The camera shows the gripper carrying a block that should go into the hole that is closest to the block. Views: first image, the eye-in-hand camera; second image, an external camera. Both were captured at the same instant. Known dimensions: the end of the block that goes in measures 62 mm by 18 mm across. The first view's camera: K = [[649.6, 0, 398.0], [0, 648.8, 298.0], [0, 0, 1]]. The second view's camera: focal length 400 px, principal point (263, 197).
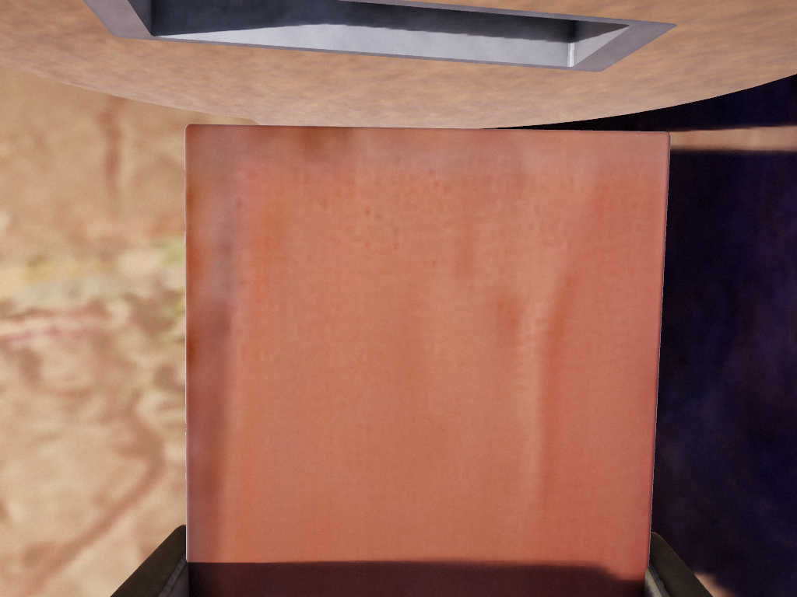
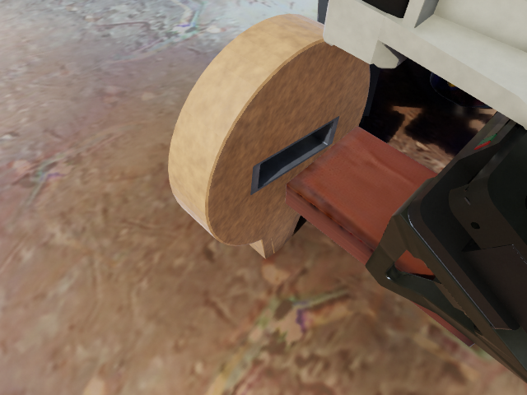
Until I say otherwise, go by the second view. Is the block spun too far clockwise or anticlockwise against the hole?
anticlockwise
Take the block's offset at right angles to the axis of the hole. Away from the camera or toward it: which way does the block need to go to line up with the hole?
toward
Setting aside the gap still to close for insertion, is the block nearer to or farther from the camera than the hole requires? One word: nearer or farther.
farther
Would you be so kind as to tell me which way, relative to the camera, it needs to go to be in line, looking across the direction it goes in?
Toward the camera
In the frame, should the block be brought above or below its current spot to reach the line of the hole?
Below
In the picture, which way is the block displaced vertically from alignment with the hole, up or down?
Up
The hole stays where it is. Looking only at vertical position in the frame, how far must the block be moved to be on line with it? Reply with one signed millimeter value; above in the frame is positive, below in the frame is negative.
-3 mm
